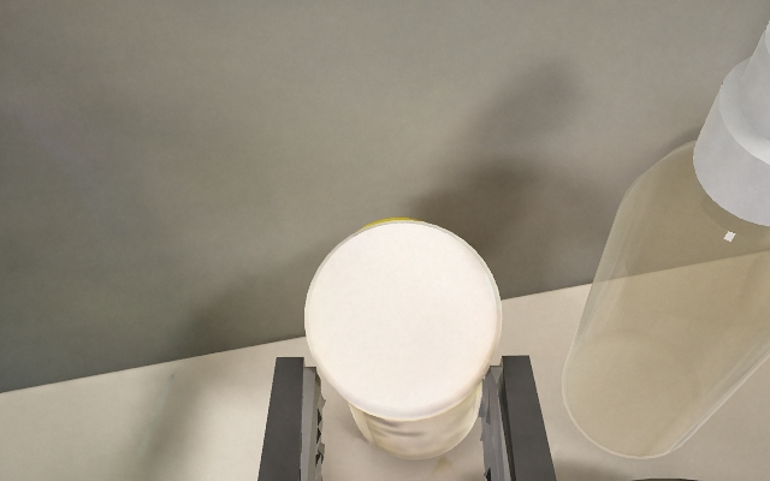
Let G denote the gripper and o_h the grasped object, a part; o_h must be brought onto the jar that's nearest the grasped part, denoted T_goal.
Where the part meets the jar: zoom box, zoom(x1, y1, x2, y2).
zoom(220, 1, 700, 481)
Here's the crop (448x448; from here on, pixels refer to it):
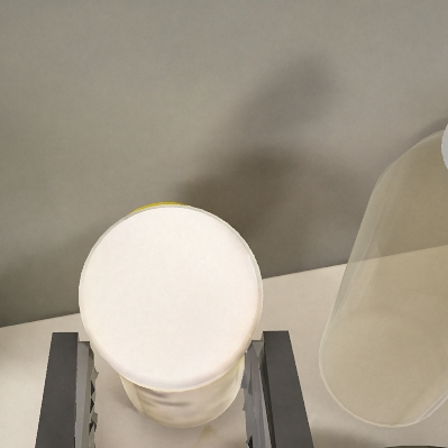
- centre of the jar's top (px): (165, 257)
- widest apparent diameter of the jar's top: 128 px
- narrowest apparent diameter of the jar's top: 114 px
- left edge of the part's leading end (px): (87, 317)
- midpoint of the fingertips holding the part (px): (169, 356)
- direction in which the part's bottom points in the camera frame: [0.05, 0.27, 0.96]
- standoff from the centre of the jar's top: 7.9 mm
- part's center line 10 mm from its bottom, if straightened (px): (168, 282)
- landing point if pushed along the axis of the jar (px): (174, 320)
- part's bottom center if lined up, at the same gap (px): (162, 238)

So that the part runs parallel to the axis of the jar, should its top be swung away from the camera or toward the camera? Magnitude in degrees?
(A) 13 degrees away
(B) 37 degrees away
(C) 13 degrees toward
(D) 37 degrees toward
A

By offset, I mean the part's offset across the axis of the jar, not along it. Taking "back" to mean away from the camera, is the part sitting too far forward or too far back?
too far forward

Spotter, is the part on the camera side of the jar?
Yes
